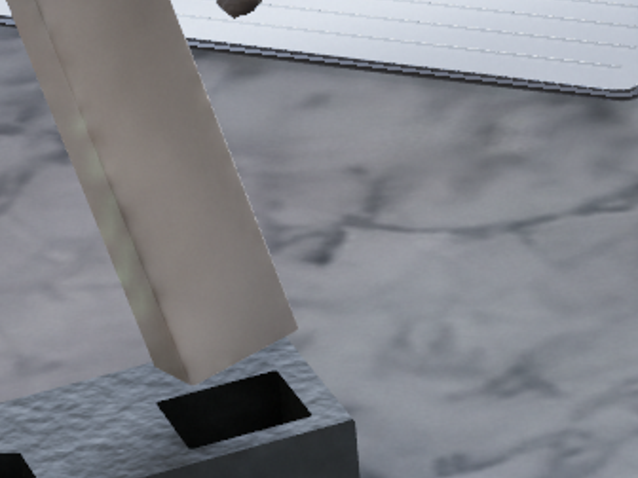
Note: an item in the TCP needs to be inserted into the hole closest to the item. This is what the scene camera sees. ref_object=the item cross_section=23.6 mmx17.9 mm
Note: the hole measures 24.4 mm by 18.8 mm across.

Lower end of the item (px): (227, 349)
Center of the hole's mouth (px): (233, 409)
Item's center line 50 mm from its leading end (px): (131, 108)
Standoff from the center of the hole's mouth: 10 mm
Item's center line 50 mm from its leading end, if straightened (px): (202, 110)
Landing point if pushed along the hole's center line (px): (232, 396)
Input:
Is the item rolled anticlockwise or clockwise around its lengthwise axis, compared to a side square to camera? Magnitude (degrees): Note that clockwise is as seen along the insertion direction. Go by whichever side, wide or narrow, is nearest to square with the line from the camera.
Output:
Anticlockwise, 18°
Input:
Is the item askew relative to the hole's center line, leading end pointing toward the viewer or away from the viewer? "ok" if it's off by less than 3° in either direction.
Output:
Toward
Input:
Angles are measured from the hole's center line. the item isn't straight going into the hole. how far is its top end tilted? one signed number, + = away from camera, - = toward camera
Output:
+10°
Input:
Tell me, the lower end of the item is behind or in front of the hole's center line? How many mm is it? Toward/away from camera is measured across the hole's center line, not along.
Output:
Behind, 5 mm
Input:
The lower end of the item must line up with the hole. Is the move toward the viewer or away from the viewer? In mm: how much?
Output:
Toward, 5 mm
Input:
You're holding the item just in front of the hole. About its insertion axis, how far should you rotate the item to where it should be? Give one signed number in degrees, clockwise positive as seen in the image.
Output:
+7°
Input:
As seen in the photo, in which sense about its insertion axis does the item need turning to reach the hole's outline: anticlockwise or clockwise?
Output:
clockwise
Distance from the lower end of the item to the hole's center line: 5 mm
